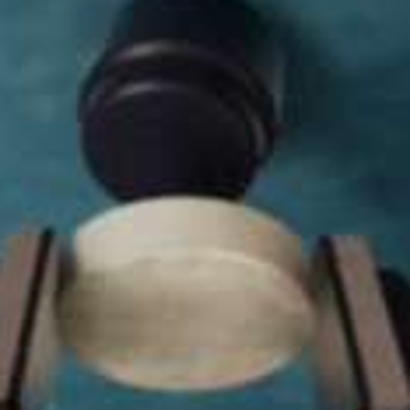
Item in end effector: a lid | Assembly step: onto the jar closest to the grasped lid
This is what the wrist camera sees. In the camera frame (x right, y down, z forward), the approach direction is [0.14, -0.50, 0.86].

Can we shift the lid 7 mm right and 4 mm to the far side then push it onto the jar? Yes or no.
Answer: No. That move goes the wrong way. Tilt the lid's back end 10 deg left and 6 deg to the near side, pivoting on its leading end. Move the lid 7 mm left and 4 mm to the far side. Then guide it straight on.
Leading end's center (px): [183, 276]
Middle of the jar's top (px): [167, 158]
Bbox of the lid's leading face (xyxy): [56, 195, 310, 341]
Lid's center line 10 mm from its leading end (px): [183, 329]
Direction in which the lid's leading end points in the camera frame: [-0.01, -0.61, 0.79]
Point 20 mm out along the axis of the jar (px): [148, 231]
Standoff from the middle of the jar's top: 33 mm
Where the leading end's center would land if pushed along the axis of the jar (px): [209, 148]
